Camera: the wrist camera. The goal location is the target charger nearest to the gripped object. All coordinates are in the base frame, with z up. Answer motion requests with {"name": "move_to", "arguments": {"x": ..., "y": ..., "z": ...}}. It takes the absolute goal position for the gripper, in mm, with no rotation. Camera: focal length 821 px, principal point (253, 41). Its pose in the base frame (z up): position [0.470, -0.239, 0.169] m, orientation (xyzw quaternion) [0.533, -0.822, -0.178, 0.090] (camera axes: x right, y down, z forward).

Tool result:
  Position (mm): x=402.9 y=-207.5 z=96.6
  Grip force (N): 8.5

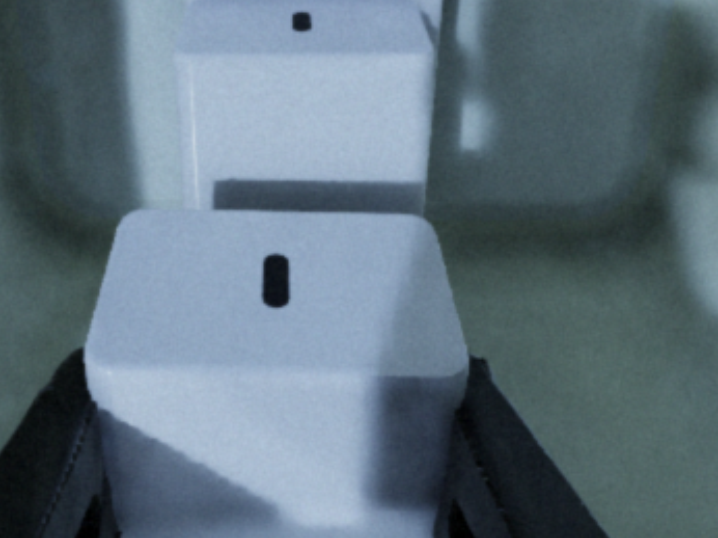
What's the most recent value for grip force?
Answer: 8.5 N

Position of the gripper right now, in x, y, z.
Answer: x=402.9 y=-207.5 z=96.6
